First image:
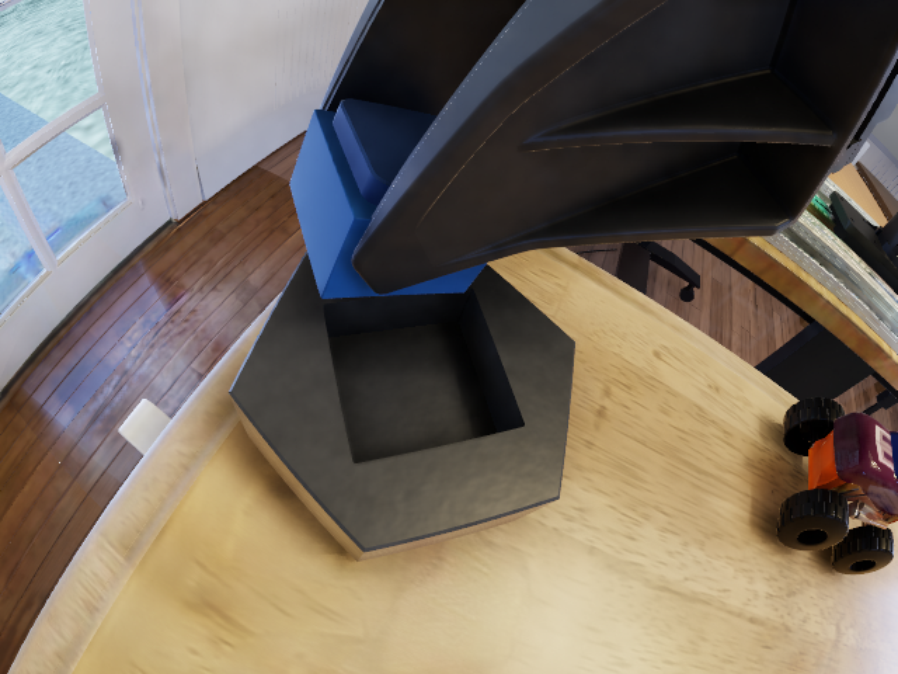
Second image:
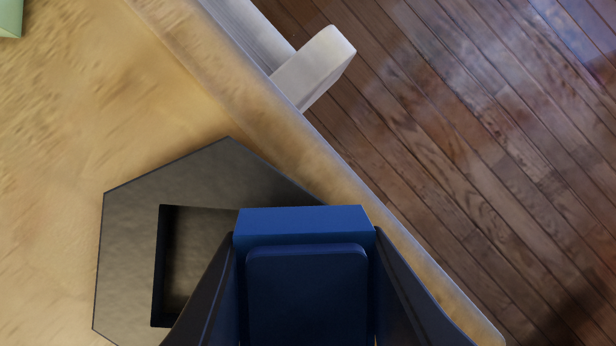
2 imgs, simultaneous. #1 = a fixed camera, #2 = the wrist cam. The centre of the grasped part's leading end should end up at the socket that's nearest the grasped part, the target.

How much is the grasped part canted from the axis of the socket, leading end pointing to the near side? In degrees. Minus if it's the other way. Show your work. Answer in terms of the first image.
If it were straight, the grasped part would be seen about 45° from end-on
It's seen about 52° from end-on
Its tail end leans 52 - 45 = 7° to the far side, so its leading end points to the near side
Answer: 7

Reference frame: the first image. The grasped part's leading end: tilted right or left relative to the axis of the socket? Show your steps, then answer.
Leading end at [374, 236]
10 mm back along its center line: [392, 200]
If it were straight, that would be at [380, 200]
The difference has a component of 11.2 px right
At about 5.09 px/mm, that's 11.2 / 5.09 = 2.2 mm
Its tail end leans asin(2.2 / 10) = 13° that way, so its leading end points left
Answer: left

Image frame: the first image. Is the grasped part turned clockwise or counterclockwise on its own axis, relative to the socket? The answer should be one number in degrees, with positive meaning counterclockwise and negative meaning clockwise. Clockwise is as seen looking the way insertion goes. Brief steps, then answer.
Across its leading end, its midline runs from [302, 234] to [437, 239]
Matched to the socket, that would run from [300, 227] to [440, 244]
So it's rolled about 7° counterclockwise
Answer: 7

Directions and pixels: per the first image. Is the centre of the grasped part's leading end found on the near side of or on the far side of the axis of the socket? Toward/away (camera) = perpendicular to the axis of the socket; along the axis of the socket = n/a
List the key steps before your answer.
The first image: leading end at [374, 236], socket at [420, 364]
The second image: leading end at [302, 262], socket at [216, 269]
Let g be the gap along the axis, d the offset away from the first image's camera, and s the offset to the right in the first image
s ≈ -15.8 mm
In the first image it looks 21.4 mm out along the axis: 0.51 g + 0.85 d + 0.14 s = 21.4
In the second image it looks 18.6 mm across the axis (right is positive): 1.0 d + 0.06 s = 18.6
Solving: g = 13.7 mm, d = 19.5 mm
Answer: far side

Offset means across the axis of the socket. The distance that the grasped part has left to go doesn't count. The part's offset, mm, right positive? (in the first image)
-15.8 mm

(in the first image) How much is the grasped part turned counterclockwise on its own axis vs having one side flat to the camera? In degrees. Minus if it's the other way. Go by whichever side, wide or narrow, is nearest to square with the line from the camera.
35

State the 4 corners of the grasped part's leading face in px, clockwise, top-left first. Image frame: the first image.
[288, 183], [413, 193], [465, 294], [320, 299]

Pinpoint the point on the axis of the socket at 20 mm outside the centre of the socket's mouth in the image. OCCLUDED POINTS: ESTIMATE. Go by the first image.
[442, 309]

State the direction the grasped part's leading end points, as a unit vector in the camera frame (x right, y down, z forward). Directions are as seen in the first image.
[-0.45, 0.56, 0.70]

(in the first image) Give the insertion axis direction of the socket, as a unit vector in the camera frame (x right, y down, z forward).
[-0.24, 0.53, 0.82]

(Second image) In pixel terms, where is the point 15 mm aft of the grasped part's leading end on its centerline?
[306, 289]

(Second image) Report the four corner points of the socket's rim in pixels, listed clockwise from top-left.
[159, 203], [283, 213], [273, 334], [148, 326]

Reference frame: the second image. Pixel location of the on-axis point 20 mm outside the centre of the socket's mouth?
[206, 285]

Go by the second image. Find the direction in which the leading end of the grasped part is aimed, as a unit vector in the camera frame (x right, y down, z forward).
[-0.06, -0.24, 0.97]

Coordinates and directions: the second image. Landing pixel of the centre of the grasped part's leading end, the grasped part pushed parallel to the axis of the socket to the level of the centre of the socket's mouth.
[300, 253]

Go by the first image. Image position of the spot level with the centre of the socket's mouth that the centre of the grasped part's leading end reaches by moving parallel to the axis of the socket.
[368, 277]

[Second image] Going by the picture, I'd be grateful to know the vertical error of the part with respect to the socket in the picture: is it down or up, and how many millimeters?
Up, 4.5 mm

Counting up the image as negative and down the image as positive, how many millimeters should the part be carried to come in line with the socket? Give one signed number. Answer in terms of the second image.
+4.5 mm
